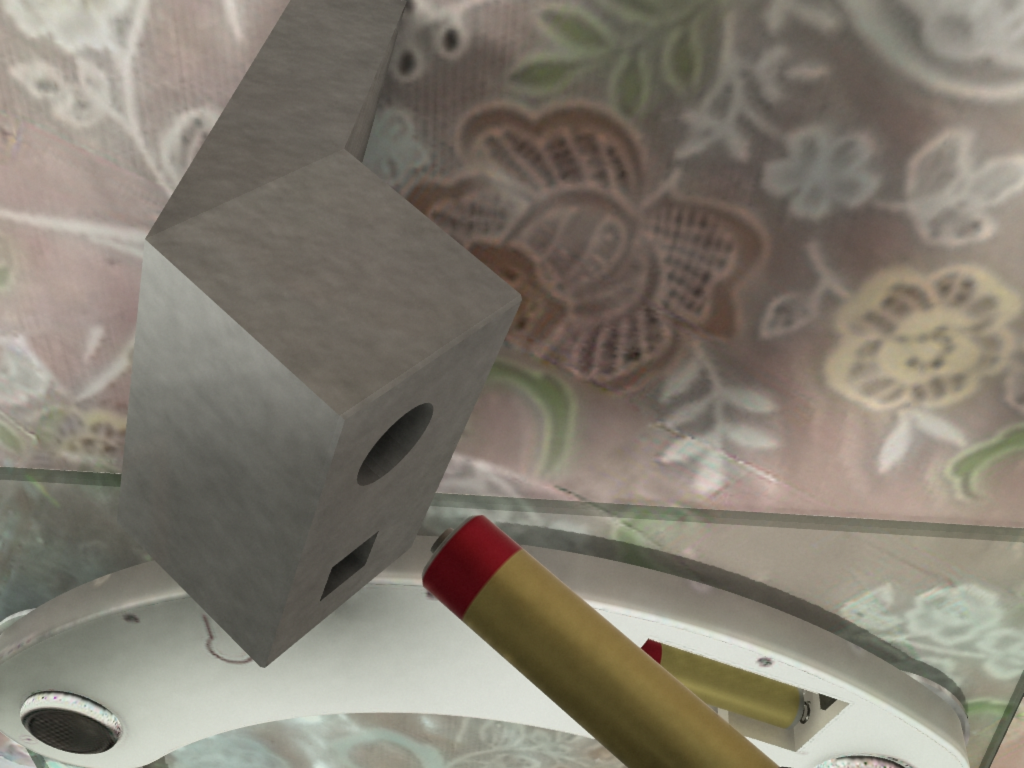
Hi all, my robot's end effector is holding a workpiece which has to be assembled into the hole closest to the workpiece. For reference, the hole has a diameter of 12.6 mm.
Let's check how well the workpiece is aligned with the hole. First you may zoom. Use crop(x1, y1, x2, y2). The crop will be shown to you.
crop(150, 148, 770, 768)
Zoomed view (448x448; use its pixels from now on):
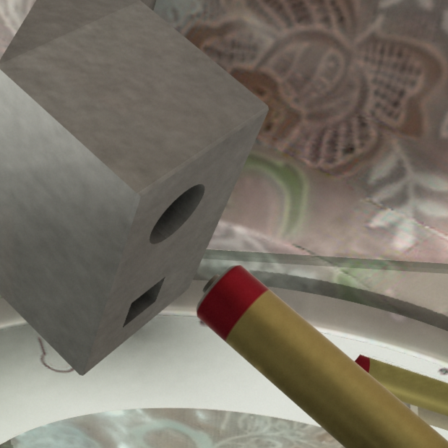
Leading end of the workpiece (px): x=210, y=282
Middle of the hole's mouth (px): x=177, y=214
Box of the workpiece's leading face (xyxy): [189, 259, 230, 306]
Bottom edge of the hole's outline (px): x=150, y=243
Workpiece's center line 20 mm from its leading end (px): x=310, y=369
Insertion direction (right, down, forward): [-0.74, -0.63, 0.25]
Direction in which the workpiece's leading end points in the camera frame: [-0.76, -0.61, 0.24]
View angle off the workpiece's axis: 79 degrees
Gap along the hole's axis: 0.012 m
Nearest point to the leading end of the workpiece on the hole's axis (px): x=233, y=264
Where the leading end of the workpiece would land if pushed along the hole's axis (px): x=153, y=230
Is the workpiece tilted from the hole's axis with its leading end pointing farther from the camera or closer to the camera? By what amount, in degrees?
0 degrees
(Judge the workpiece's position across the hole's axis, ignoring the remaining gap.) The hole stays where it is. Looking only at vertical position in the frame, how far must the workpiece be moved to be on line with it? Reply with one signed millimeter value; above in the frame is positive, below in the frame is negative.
+5 mm
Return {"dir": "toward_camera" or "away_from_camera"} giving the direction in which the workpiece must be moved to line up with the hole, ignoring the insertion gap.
{"dir": "away_from_camera"}
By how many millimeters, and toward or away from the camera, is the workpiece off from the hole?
4 mm toward the camera.
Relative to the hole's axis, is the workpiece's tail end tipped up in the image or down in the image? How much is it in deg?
2 degrees up
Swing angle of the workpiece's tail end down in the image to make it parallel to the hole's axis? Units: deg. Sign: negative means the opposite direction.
2
